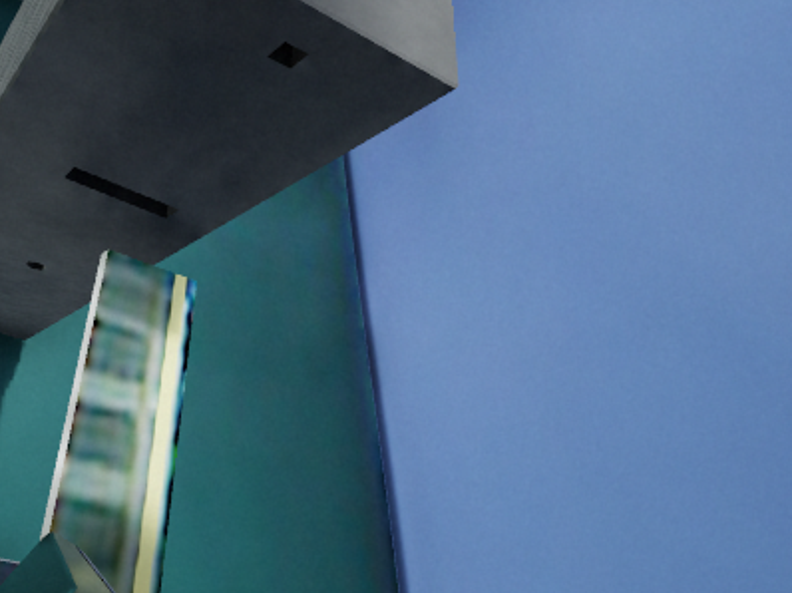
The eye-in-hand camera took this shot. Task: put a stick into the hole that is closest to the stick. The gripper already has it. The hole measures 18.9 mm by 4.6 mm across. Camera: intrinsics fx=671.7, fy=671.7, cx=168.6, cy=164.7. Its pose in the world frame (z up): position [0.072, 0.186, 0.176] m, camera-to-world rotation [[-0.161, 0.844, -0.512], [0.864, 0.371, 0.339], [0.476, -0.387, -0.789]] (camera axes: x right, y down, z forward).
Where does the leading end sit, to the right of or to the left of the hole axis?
Right

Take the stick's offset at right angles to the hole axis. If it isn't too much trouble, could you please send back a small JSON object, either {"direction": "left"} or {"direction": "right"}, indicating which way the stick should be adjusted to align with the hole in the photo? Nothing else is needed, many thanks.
{"direction": "left"}

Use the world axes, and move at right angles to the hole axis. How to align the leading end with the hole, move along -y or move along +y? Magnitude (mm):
-y, 9.5 mm

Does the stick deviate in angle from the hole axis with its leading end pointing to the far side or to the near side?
Far side

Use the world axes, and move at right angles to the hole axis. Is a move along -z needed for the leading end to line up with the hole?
No

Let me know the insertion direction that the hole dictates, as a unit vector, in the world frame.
[-1.00, 0.00, 0.00]

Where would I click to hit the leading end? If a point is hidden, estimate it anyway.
(150, 267)

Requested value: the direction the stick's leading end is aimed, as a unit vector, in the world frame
[-1.00, 0.00, -0.07]

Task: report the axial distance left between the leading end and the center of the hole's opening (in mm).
8.3 mm

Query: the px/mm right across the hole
6.1

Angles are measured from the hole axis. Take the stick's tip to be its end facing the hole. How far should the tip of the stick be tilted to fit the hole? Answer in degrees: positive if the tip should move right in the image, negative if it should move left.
+2°

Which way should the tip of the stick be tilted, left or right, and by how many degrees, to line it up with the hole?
Right, 2 degrees

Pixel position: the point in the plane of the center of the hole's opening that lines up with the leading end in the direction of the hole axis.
(158, 223)

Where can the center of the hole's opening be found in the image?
(122, 193)

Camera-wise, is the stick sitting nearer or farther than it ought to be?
farther

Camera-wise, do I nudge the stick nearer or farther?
nearer

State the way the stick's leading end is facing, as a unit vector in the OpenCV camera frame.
[0.13, -0.82, 0.56]

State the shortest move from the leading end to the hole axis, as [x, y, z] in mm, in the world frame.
[0.0, -9.5, 5.1]

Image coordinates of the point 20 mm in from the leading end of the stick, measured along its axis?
(131, 387)

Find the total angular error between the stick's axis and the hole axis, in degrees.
4 degrees
